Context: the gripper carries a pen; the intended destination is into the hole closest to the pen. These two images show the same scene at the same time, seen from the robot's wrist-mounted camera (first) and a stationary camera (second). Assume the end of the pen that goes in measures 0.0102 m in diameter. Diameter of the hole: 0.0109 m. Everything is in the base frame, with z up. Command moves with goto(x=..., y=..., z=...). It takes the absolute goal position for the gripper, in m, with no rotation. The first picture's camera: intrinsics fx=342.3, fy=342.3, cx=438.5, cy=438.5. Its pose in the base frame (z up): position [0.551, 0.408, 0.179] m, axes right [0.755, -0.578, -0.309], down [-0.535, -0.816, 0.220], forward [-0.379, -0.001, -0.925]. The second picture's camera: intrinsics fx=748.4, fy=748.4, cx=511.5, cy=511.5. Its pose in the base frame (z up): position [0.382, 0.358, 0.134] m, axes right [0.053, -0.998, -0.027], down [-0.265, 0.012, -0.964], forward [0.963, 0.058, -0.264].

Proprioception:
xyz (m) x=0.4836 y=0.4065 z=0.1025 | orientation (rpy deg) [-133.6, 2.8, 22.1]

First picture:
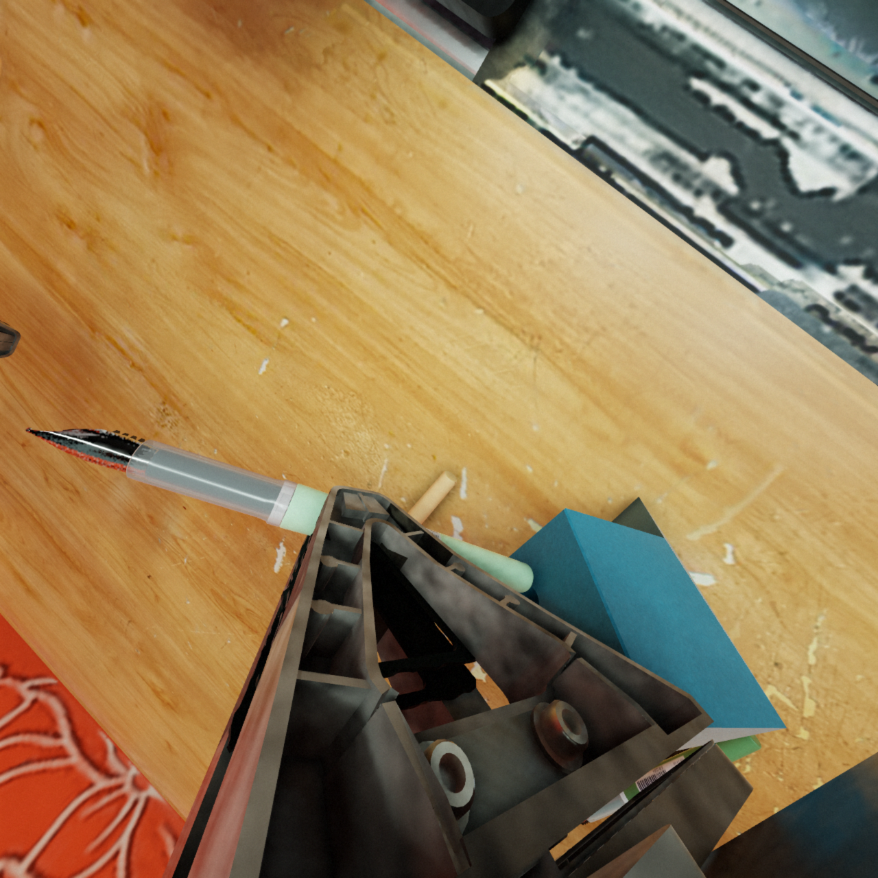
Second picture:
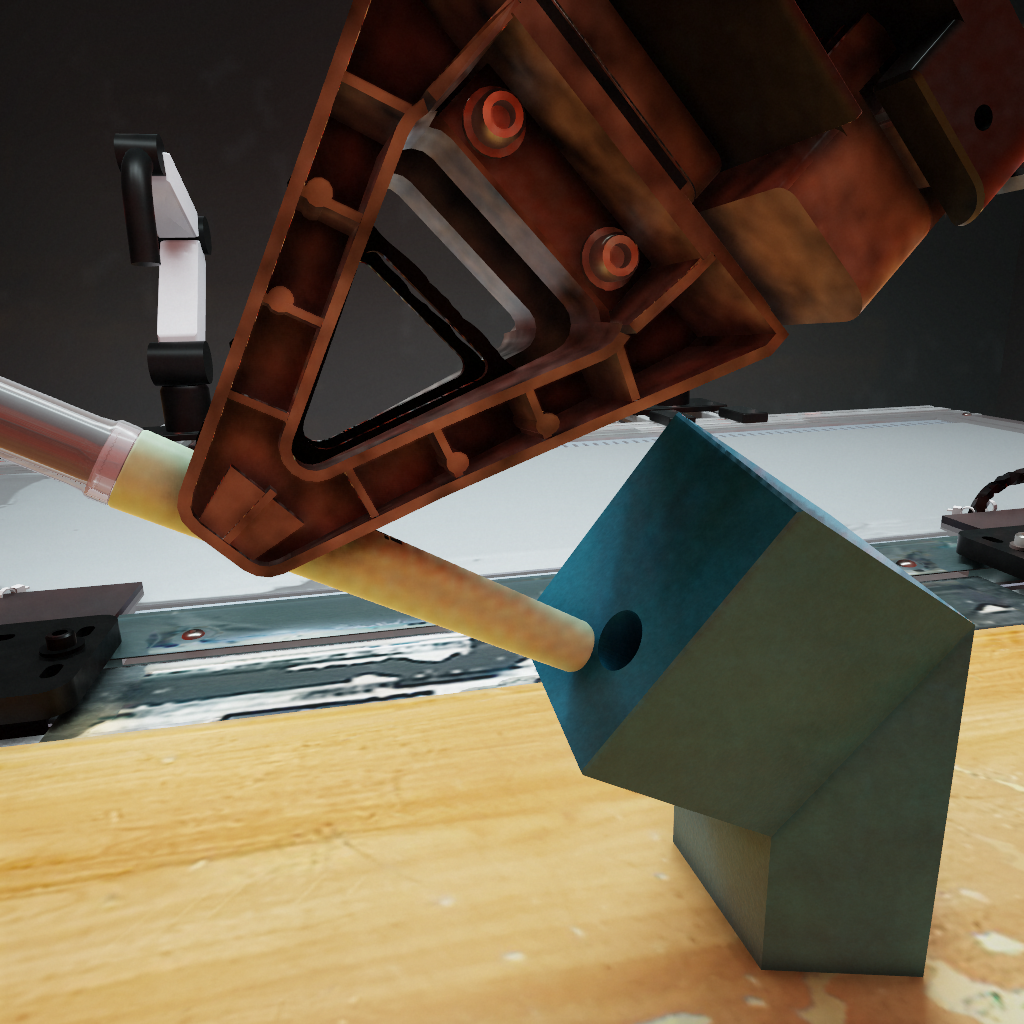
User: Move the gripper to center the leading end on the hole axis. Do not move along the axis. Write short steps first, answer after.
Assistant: Now at x=0.4836 y=0.4065 z=0.1025
Move by x=-0.0039 y=-0.0049 z=0.0042
x: 0.4836 - 0.0039 = 0.4797
y: 0.4065 - 0.0049 = 0.4016
z: 0.1025 + 0.0042 = 0.1067
Final answer: goto(x=0.4797, y=0.4016, z=0.1067)
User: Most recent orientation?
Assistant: [-133.6, 2.8, 22.1]
